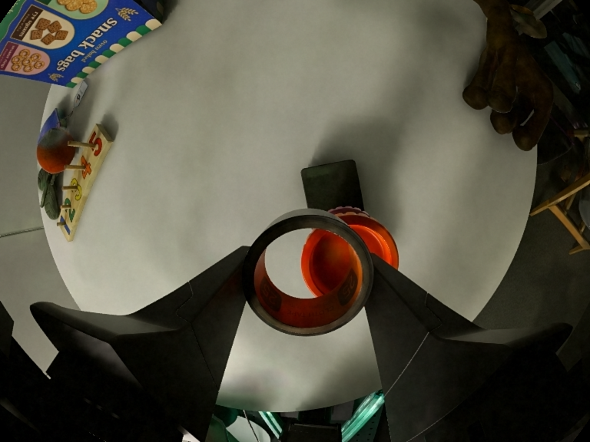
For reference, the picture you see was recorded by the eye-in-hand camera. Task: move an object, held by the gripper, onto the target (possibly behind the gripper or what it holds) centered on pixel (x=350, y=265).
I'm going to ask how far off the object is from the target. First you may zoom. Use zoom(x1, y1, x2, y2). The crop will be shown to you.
zoom(200, 120, 520, 440)
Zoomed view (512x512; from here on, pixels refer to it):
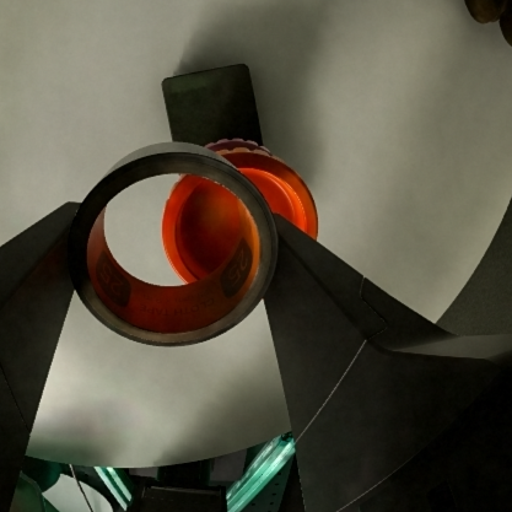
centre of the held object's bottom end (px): [172, 225]
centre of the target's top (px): [241, 233]
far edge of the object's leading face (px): [171, 300]
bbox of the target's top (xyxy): [161, 152, 318, 304]
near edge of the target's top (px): [244, 152]
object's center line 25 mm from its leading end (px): [175, 259]
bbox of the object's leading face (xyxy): [88, 142, 254, 298]
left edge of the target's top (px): [160, 231]
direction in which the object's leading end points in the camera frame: [0.02, -0.14, 0.99]
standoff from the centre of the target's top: 12.6 mm
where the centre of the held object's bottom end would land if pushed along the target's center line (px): [176, 213]
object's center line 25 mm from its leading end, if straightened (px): [160, 258]
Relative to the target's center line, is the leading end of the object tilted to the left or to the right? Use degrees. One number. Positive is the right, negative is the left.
-7
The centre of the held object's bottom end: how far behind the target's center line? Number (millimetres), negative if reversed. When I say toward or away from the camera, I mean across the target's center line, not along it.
-6.0
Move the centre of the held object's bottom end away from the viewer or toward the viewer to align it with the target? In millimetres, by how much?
away, 6.0 mm
